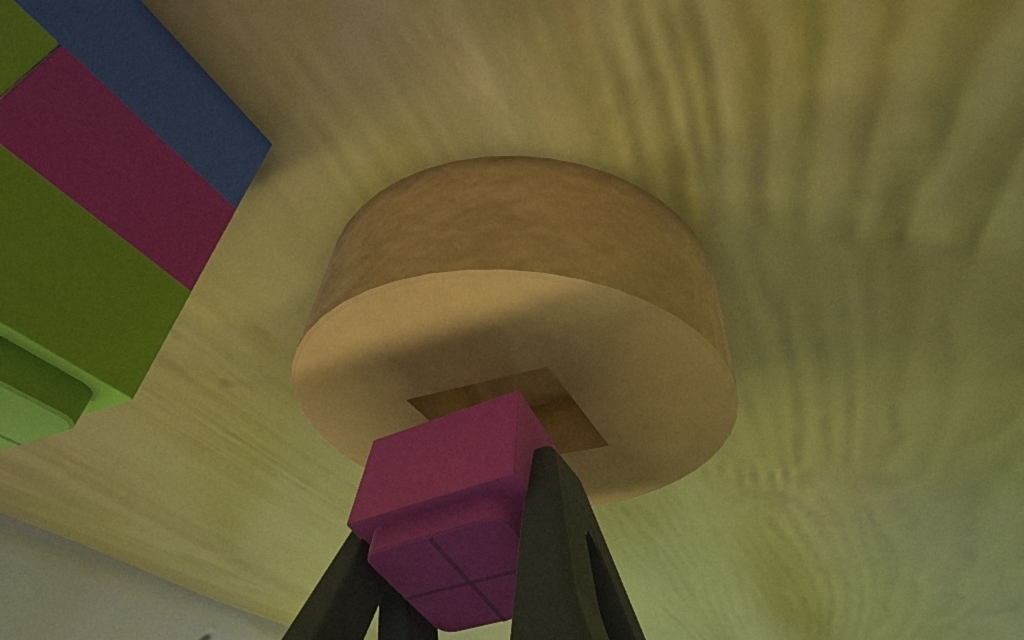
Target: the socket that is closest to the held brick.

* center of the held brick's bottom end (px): x=483, y=469
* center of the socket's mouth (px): x=511, y=423
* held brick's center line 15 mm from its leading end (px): x=475, y=534
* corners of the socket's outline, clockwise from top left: x=405, y=399, x=548, y=366, x=609, y=445, x=482, y=467
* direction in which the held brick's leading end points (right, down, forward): [0.05, -0.57, 0.82]
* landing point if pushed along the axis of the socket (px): x=488, y=416
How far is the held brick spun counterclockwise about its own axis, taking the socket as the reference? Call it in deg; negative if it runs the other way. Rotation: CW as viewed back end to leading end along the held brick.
0
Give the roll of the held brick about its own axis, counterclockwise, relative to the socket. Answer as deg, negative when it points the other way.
0
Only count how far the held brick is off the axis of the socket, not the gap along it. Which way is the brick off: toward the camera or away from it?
Toward the camera, 2.3 mm.
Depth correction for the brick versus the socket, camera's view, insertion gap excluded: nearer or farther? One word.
farther
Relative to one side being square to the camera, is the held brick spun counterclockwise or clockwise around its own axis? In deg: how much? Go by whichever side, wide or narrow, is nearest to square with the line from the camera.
33 degrees counterclockwise
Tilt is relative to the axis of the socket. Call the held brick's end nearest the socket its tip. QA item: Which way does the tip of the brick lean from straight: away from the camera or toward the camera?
The tip leans 15° away from the camera.
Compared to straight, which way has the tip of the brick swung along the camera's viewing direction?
Away from the camera
